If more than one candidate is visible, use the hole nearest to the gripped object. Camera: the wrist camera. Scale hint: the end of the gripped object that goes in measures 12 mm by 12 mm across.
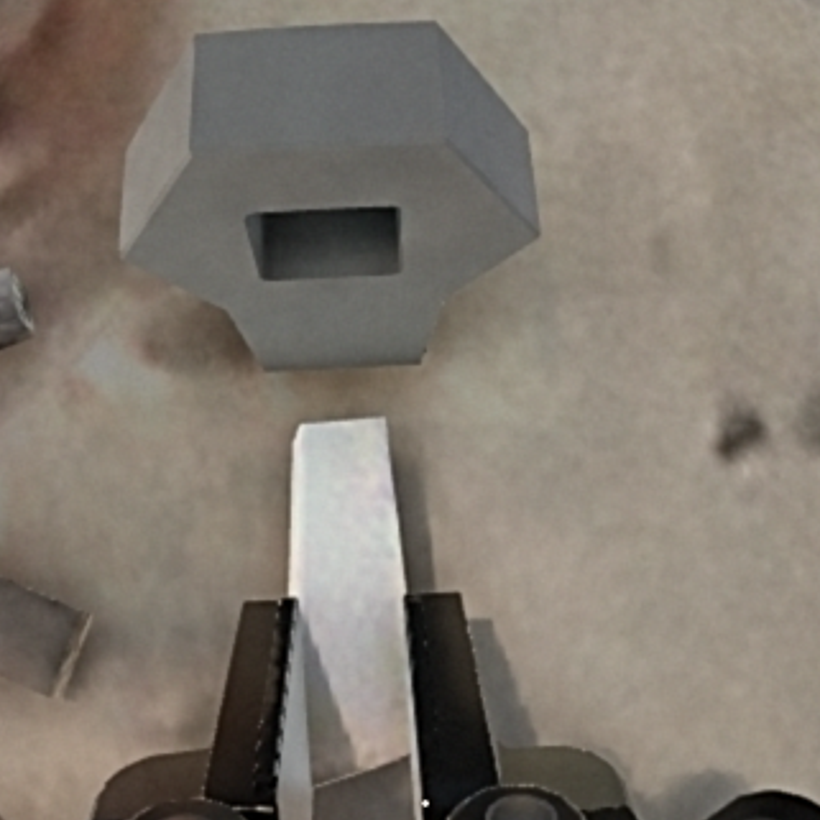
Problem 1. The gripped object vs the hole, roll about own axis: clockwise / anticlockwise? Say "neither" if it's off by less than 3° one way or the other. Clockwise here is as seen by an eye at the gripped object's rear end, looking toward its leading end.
Clockwise
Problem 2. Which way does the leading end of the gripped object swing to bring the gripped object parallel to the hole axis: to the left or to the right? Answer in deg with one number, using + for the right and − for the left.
0
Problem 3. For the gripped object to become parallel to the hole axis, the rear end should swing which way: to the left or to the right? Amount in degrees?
0°
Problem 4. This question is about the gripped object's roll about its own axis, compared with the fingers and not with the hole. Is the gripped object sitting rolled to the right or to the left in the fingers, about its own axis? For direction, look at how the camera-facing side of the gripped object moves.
Right
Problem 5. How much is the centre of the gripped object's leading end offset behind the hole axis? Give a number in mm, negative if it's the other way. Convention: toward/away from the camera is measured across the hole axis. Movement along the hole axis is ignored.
22.5
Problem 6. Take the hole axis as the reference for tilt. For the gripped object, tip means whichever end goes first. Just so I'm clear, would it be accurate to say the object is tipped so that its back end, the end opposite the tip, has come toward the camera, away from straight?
No
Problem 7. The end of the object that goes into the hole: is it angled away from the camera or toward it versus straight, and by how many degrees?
Toward the camera, 2°
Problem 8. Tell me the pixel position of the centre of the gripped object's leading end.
[337, 427]
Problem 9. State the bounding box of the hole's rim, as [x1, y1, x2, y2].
[241, 205, 406, 281]
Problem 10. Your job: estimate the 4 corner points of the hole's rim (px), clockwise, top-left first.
[241, 213], [406, 205], [403, 274], [260, 281]
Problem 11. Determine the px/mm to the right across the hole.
9.0
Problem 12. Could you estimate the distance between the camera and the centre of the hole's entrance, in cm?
10.9 cm
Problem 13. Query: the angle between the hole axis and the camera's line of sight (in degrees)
63°
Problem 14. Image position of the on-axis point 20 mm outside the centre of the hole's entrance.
[333, 417]
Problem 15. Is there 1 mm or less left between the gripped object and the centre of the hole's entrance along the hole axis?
No
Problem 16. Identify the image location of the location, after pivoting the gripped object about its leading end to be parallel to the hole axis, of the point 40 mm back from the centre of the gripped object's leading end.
[351, 744]
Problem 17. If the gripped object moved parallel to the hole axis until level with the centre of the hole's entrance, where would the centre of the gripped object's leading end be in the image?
[334, 322]
